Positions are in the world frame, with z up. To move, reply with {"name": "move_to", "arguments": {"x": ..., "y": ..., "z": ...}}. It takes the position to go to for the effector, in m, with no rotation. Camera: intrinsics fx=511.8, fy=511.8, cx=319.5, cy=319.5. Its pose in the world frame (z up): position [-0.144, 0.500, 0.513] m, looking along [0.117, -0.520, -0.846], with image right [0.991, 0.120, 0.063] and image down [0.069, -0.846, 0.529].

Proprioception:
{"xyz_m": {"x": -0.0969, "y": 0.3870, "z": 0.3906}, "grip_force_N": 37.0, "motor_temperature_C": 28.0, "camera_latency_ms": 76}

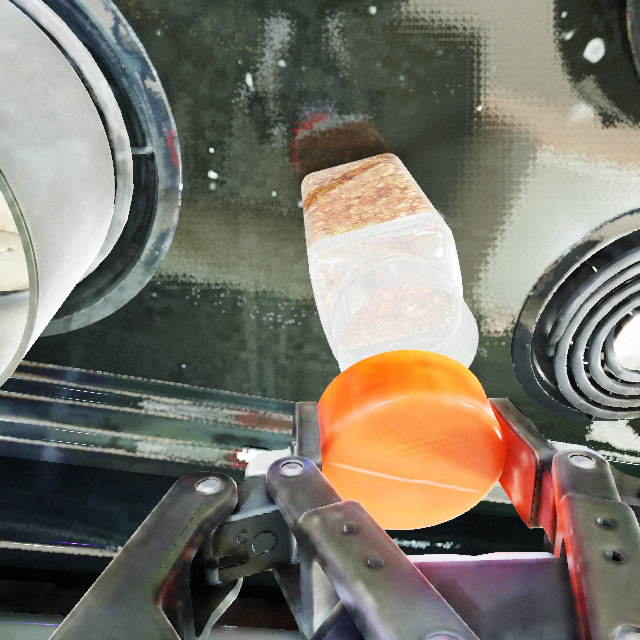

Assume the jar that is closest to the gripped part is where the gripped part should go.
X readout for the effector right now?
-0.0969
